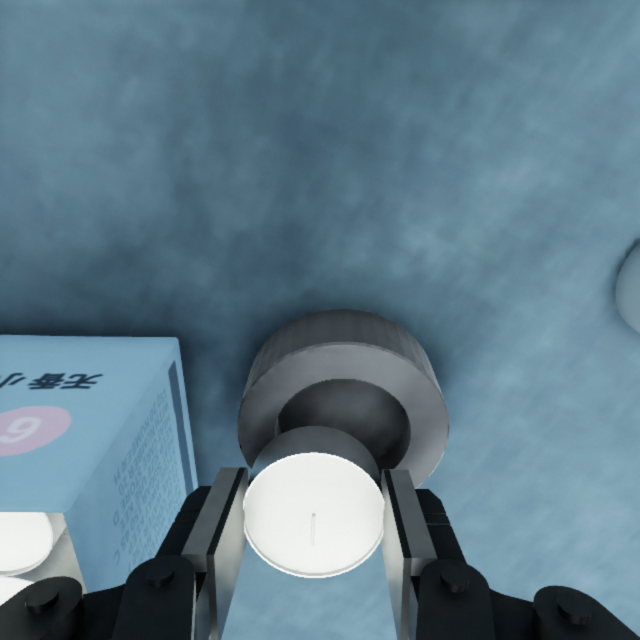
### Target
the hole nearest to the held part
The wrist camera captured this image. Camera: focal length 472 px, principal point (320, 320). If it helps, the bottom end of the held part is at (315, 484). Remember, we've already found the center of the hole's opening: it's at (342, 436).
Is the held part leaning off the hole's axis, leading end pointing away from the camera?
yes
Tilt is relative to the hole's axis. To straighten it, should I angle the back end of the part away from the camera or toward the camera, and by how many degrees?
Away from the camera, 11 degrees
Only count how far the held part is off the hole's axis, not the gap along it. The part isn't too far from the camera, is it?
Yes, it is.
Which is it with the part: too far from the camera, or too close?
Too far from the camera, 12.8 mm.
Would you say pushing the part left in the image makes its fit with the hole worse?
Yes
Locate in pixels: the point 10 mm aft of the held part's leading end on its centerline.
(314, 505)
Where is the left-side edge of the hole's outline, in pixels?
(274, 435)
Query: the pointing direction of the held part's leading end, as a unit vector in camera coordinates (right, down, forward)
[0.02, -0.25, 0.97]
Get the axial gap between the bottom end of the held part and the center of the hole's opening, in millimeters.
5.9
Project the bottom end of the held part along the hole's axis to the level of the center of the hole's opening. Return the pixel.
(315, 469)
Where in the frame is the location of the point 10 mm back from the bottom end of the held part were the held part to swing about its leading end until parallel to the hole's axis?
(314, 511)
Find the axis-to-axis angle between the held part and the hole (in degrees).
11
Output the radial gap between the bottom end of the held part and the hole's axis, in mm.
15.1
